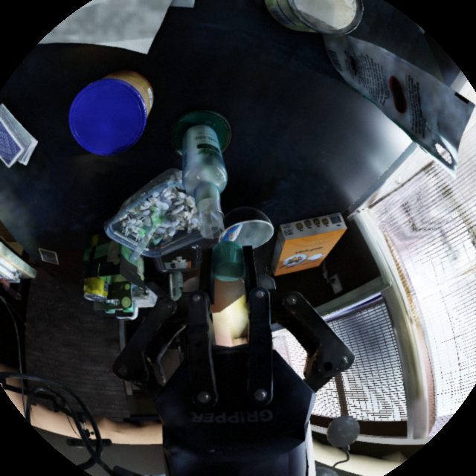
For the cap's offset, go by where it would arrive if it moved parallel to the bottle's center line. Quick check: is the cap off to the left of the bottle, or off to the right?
It's off to the right.
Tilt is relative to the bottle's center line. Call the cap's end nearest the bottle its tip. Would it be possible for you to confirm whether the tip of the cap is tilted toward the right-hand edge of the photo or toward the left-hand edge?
It is tilted toward the right-hand edge.
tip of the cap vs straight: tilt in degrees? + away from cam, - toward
+15°
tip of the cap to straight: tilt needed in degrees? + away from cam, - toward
-15°
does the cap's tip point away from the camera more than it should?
yes
